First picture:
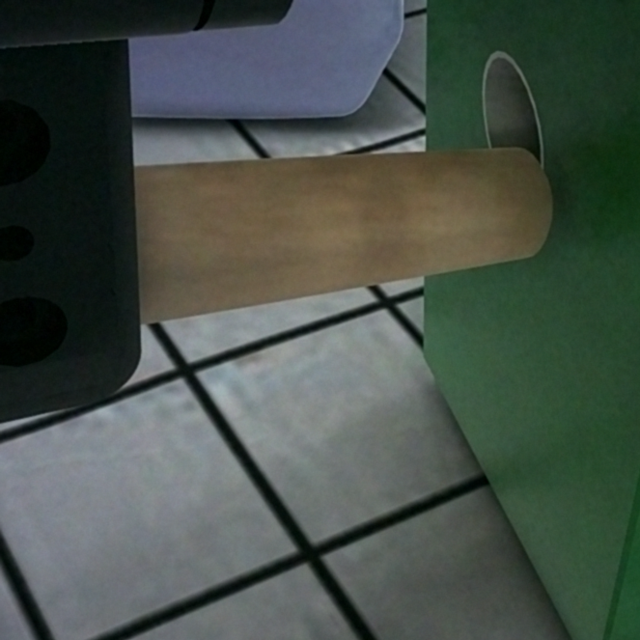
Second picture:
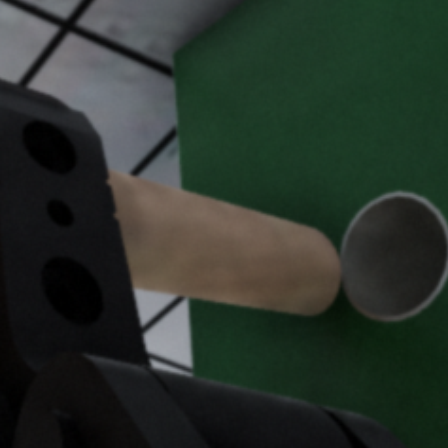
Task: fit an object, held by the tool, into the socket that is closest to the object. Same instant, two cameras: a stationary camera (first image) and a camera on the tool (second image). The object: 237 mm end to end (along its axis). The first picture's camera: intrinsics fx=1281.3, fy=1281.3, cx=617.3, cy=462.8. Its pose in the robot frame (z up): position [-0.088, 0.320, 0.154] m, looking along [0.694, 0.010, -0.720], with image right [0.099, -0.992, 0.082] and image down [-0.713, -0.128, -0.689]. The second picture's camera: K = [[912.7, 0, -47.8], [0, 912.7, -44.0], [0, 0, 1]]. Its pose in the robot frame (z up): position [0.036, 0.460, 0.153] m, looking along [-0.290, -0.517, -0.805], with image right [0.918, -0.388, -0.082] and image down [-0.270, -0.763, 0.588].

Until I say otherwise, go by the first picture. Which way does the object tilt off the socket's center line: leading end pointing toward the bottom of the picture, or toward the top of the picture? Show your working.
Leading end at (528, 202)
30 mm back along its center line: (278, 232)
If it were straight, that would be at (267, 260)
The difference has a component of 26.5 px toward the top of the picture
At about 9.99 px/mm, that's 26.5 / 9.99 = 2.7 mm
Its tail end leans asin(2.7 / 30) = 5° that way, so its leading end points toward the bottom of the picture
Answer: down
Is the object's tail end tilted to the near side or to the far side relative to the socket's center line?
near side
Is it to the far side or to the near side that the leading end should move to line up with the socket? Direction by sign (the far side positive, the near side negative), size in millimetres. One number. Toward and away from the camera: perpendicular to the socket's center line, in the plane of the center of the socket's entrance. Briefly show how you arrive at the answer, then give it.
The first picture: leading end at (528, 202), socket at (511, 132)
The second picture: leading end at (312, 271), socket at (392, 254)
Let g be the gap along the axis, d the offset away from the first picture's camera, and s the offset downward in the first picture
s ≈ 8.1 mm
In the first picture it looks -0.3 mm out along the axis: 0.94 g + 0.35 d - 0.01 s = -0.3
In the second picture it looks 8.1 mm across the axis (down is positive): -1.0 d + 0.01 s = 8.1
Solving: g = 2.8 mm, d = -8.0 mm
Answer: 8.0
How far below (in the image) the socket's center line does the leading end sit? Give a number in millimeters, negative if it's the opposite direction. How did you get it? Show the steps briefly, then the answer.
Leading end at (528, 202), socket at (511, 132)
Gap along the axis ≈ 2.8 mm
Pushed straight in, it lands at (551, 197)
Its miss has a component of 71.8 px toward the bottom of the picture
Scale that way ≈ 8.84 px/mm
Offset = 71.8 / 8.84 = 8.1 mm
Answer: 8.1
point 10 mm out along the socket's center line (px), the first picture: (432, 148)
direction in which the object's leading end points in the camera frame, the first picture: [0.80, -0.21, 0.56]
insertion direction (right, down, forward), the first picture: [0.89, -0.28, 0.37]
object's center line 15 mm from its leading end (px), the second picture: (233, 253)
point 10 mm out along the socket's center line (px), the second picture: (341, 224)
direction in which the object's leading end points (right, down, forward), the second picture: [0.88, 0.30, 0.37]
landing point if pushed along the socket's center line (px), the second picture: (325, 279)
